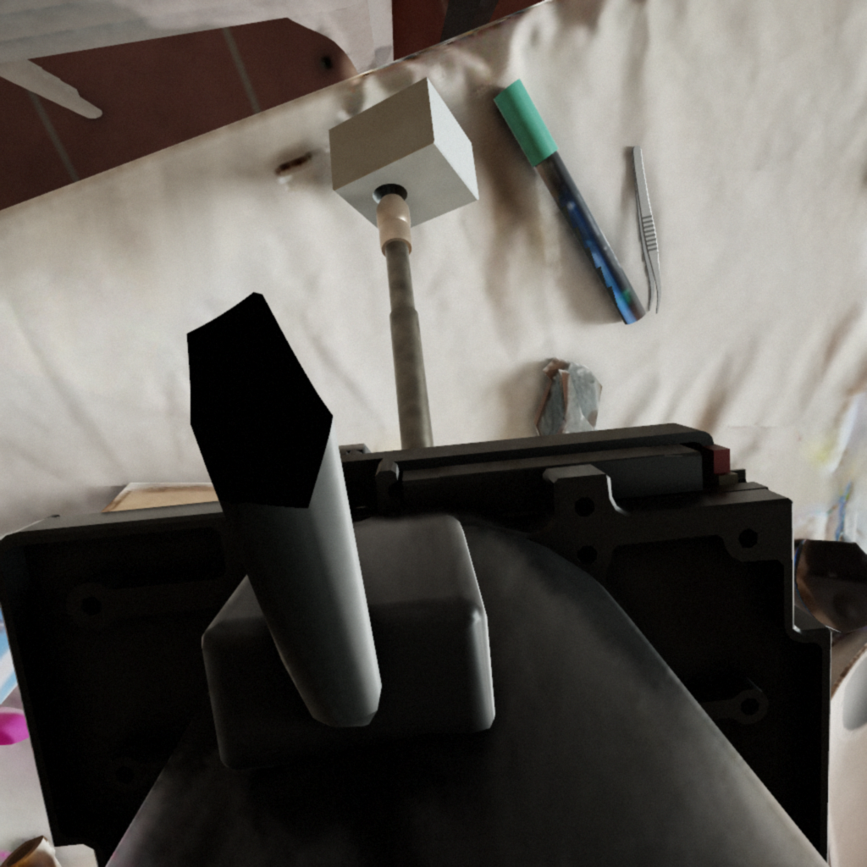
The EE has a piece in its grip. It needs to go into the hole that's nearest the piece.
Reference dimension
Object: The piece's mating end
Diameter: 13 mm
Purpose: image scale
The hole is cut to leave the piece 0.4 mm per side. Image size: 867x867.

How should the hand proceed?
Swing the piece's tail end 13.1° away from the camera, pivoting on its leading end. Then push it straight in.
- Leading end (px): (391, 202)
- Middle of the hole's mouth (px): (390, 195)
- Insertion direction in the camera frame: [-0.10, -0.97, 0.24]
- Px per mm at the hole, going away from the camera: 1.6
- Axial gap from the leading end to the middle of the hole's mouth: 2.9 mm
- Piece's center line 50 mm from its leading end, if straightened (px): (402, 316)
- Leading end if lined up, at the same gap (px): (390, 201)
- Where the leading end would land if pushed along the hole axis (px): (391, 195)
